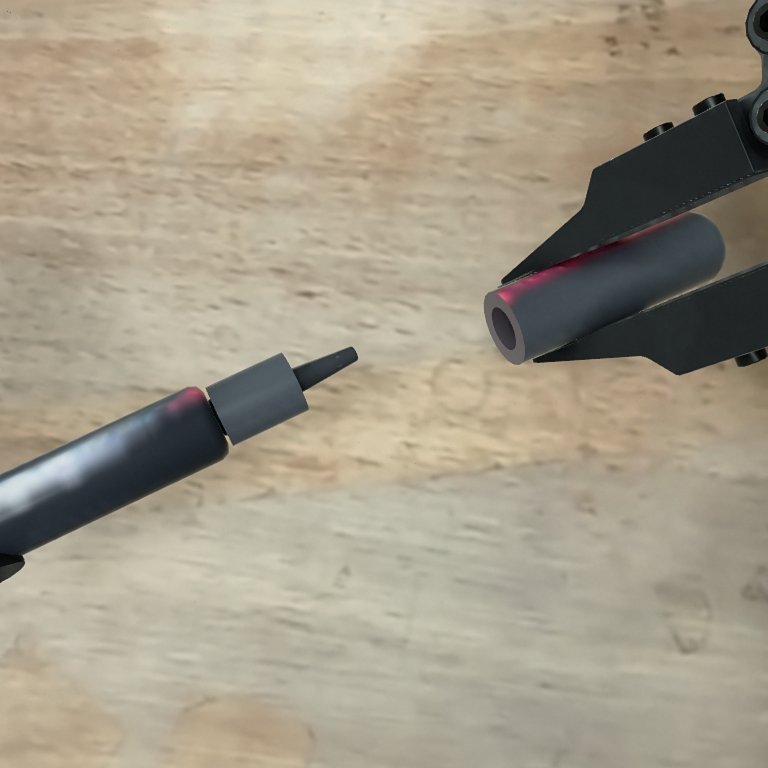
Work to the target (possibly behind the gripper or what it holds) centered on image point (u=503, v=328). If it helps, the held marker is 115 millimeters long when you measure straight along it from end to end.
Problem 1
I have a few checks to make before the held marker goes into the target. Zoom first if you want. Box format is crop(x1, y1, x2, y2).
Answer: crop(150, 90, 530, 470)
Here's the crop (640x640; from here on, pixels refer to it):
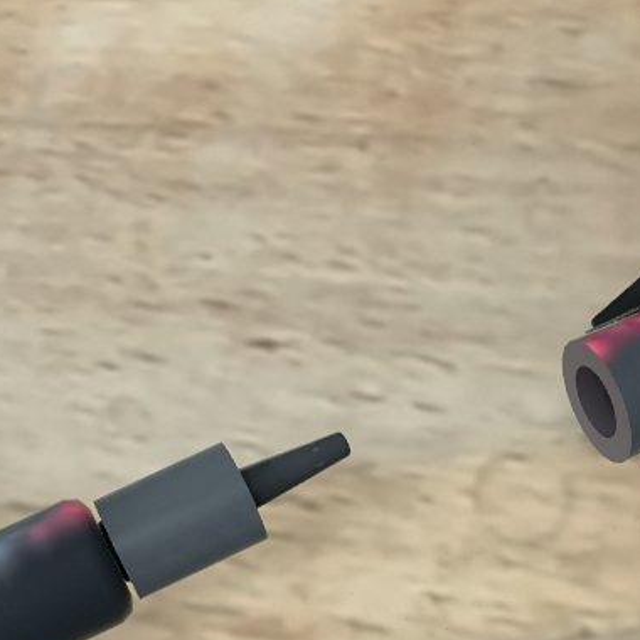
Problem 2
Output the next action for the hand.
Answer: Tilt the held marker's back end 2.6° toward the top of the picture and 3.9° to the near side, pivoting on its leading end. Shift the held marker 7 mm toward the bottom of the picture and 2 mm to the far side. Then push it straight in.
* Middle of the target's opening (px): [595, 402]
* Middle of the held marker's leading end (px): [346, 442]
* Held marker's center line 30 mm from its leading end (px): [94, 561]
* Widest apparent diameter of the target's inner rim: 78 px
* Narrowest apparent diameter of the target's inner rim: 30 px
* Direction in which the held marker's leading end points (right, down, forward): [0.89, -0.43, 0.17]
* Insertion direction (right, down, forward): [0.89, -0.38, 0.24]
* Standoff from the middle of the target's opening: 30 mm
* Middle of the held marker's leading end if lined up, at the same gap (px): [365, 500]
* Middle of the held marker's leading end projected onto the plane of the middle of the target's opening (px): [580, 345]
